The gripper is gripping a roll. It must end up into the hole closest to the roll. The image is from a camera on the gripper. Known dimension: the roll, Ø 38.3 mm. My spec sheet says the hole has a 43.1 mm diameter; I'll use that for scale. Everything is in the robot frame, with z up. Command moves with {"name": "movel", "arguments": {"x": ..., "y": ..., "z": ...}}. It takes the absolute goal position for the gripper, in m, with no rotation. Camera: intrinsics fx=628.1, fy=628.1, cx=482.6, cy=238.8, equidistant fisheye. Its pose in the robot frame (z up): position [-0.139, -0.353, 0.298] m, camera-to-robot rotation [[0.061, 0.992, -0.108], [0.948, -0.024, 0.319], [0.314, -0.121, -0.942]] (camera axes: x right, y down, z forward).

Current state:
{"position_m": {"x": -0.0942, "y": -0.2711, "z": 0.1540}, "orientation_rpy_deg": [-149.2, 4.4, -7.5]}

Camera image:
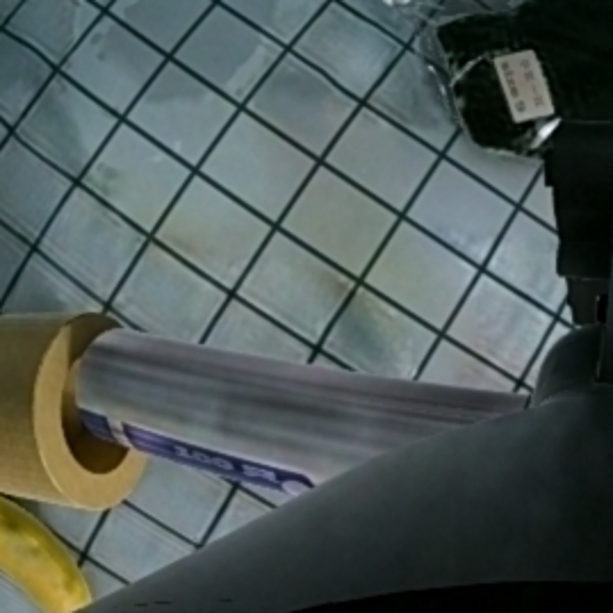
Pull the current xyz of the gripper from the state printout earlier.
{"x": -0.0942, "y": -0.2711, "z": 0.1540}

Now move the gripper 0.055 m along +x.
{"name": "movel", "arguments": {"x": -0.0392, "y": -0.2711, "z": 0.1540}}
